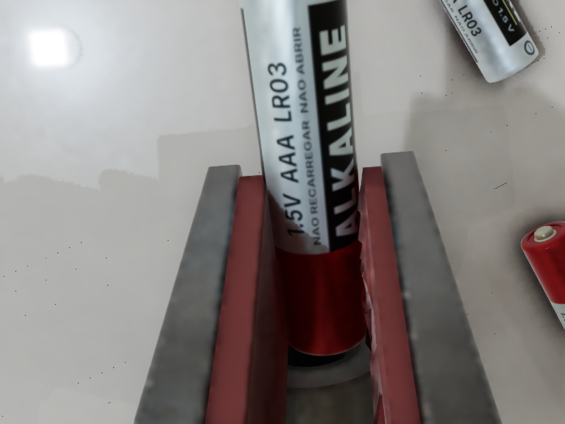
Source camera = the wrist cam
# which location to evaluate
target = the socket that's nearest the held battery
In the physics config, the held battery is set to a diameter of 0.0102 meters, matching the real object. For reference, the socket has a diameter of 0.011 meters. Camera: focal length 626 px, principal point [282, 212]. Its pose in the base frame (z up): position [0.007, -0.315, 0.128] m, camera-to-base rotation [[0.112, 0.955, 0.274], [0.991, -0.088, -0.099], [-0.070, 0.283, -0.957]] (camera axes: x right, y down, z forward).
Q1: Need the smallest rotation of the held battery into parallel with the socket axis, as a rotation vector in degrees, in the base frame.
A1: [0, -9, 1]

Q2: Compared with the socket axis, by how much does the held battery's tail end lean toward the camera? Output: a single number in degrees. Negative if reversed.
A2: +9.0

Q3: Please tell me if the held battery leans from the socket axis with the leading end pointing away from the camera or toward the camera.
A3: away

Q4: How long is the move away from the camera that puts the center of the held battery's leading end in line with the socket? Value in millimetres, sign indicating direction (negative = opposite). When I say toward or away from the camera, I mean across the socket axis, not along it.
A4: +4.6

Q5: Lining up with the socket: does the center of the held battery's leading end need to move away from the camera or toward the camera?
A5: away

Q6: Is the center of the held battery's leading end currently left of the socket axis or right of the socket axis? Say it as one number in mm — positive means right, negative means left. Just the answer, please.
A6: +1.8

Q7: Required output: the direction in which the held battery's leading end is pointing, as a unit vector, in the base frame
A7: [0.99, -0.01, -0.16]

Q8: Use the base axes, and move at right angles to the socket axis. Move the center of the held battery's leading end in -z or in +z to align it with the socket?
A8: -z

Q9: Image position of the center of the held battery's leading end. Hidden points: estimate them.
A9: [326, 338]

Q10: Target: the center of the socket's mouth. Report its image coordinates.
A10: [312, 344]

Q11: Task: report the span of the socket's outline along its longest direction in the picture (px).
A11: 84 px

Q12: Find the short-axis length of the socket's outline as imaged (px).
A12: 41 px

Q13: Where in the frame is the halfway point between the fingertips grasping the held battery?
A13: [317, 239]

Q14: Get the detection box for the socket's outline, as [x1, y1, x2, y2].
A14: [270, 325, 354, 366]

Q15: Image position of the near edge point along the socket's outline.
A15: [314, 366]

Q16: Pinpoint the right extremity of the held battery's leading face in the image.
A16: [367, 334]

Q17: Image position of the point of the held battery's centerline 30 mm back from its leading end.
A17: [302, 96]

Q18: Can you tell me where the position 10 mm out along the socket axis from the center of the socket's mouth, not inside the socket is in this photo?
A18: [304, 273]

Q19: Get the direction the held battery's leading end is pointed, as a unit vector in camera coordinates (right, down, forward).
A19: [0.11, 0.90, 0.42]

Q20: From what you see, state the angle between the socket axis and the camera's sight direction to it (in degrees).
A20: 61.9°

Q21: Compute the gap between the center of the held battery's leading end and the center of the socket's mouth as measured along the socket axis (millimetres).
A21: 3.1 mm

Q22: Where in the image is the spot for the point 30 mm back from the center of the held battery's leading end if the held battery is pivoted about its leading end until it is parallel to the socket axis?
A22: [300, 89]

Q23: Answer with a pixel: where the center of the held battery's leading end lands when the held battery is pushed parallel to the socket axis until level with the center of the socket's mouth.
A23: [328, 361]

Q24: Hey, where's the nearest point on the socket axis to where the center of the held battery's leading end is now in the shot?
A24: [309, 323]
